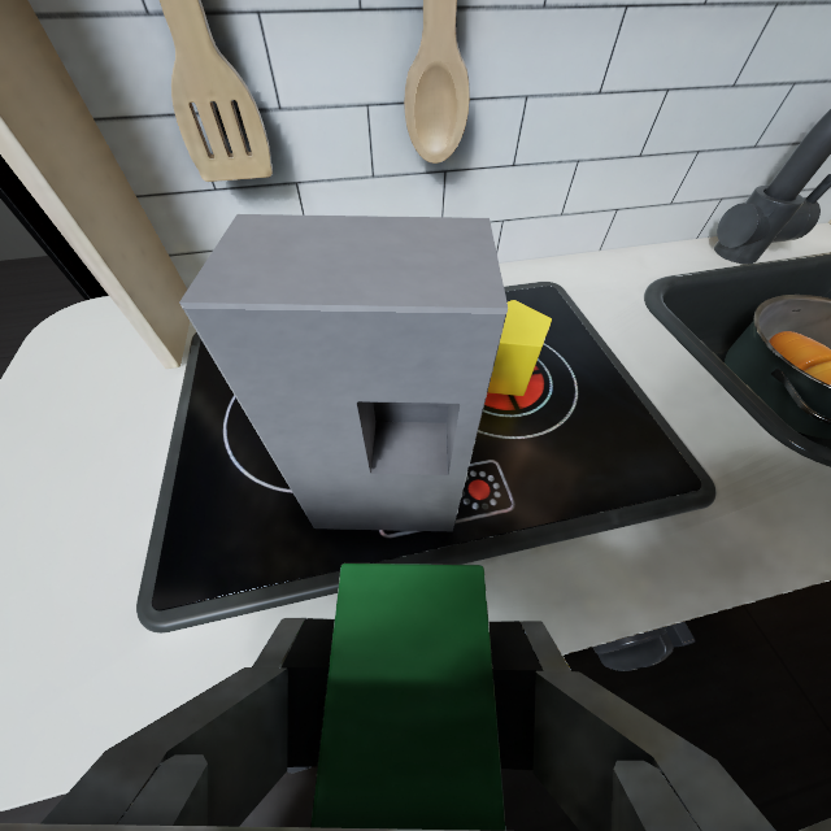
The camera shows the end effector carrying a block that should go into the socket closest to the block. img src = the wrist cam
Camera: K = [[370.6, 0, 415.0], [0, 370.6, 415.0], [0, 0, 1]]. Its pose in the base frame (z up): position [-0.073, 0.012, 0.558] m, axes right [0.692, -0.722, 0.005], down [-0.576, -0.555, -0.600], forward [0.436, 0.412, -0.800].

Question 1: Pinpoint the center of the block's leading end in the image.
[413, 581]
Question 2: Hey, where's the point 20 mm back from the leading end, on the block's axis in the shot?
[411, 691]
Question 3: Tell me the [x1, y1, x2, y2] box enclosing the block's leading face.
[340, 562, 484, 594]
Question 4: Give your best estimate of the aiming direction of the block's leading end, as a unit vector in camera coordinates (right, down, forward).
[0.01, -0.84, 0.55]
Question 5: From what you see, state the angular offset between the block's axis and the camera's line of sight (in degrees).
81
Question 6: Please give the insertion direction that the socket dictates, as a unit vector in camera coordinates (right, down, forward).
[0.02, -0.80, 0.60]
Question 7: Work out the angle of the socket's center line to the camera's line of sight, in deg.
57
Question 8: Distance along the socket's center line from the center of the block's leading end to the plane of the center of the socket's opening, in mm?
39.9 mm
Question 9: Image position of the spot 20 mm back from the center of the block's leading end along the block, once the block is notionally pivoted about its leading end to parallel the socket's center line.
[410, 691]
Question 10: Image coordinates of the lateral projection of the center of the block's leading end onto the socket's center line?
[403, 586]
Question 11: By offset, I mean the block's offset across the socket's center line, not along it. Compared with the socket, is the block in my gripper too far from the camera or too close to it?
It's too close to the camera.
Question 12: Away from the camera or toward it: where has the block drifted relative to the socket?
Toward it
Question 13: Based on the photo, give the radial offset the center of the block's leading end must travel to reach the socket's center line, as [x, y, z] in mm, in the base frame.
[-1.5, 1.7, -4.8]
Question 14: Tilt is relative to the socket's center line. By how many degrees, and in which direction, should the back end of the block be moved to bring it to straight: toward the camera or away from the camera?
4°, toward the camera
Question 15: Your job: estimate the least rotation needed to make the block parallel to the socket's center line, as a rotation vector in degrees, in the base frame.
[-3, 3, 0]
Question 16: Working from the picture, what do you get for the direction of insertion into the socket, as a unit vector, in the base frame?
[0.74, 0.68, 0.00]
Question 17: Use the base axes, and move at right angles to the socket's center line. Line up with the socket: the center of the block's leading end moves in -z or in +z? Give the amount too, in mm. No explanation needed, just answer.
4.8 mm -z
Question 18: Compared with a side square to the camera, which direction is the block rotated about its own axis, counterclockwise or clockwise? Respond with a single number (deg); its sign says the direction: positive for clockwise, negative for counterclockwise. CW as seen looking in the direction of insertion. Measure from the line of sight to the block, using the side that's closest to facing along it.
-1
